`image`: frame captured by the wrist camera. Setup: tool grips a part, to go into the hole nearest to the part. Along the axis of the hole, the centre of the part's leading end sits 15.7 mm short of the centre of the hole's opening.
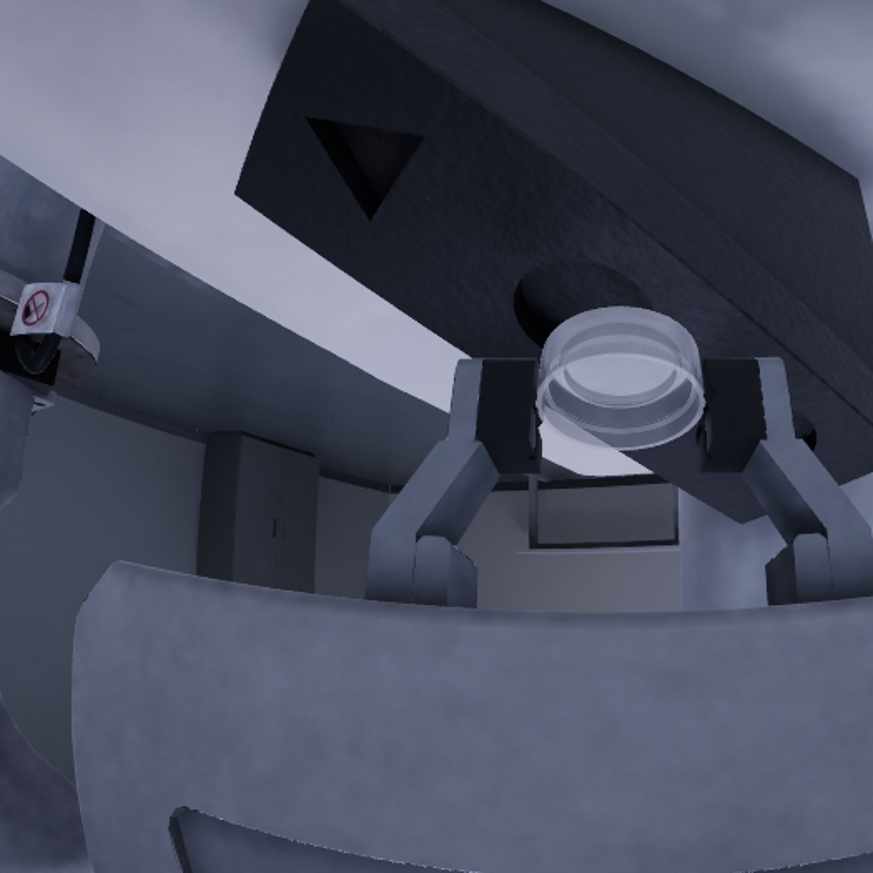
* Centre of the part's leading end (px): [620, 358]
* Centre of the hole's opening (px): [582, 316]
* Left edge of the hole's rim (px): [513, 297]
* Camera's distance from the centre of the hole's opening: 14.1 cm
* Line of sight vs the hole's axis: 45 degrees
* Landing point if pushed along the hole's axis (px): [632, 306]
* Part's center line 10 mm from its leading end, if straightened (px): [611, 396]

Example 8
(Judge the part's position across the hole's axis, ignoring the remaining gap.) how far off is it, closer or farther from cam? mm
closer, 7 mm

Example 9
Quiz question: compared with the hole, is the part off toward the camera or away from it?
Toward it

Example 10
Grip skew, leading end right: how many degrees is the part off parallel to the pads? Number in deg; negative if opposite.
0

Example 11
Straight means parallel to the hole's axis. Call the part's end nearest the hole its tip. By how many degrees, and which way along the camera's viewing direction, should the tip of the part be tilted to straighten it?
2° away from the camera

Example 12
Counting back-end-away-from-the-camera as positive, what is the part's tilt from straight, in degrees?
2 degrees
